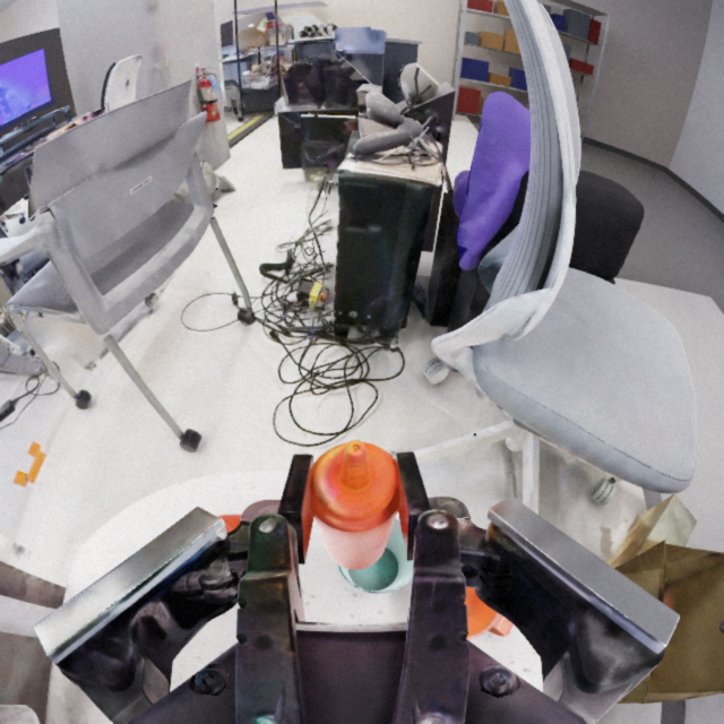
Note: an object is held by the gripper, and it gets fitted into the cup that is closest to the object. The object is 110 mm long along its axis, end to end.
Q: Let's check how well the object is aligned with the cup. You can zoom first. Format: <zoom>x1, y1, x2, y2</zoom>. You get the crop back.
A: <zoom>260, 410, 460, 610</zoom>
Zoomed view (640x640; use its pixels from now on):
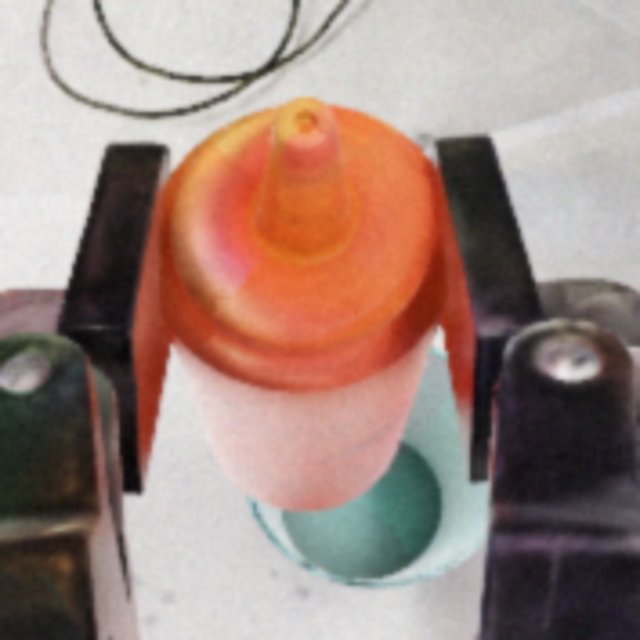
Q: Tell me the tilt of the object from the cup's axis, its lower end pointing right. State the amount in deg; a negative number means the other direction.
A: -1
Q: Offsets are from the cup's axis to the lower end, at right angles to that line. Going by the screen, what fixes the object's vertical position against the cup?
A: Bring it lower
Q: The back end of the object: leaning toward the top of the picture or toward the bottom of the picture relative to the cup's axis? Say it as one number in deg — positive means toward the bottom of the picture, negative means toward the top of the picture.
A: 3
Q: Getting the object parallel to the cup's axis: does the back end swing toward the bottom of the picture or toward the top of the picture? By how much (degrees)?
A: 3 degrees up
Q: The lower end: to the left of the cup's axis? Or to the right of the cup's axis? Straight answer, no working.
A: left
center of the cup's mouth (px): (379, 459)
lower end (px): (304, 418)
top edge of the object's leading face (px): (305, 327)
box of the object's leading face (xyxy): [207, 328, 401, 511]
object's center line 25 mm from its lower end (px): (307, 392)
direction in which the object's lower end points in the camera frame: [-0.04, 0.61, 0.79]
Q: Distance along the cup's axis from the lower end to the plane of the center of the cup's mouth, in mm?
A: Unclear when looking along the axis: roughly 0 to 18 mm. A side view would help.
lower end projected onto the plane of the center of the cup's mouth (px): (304, 424)
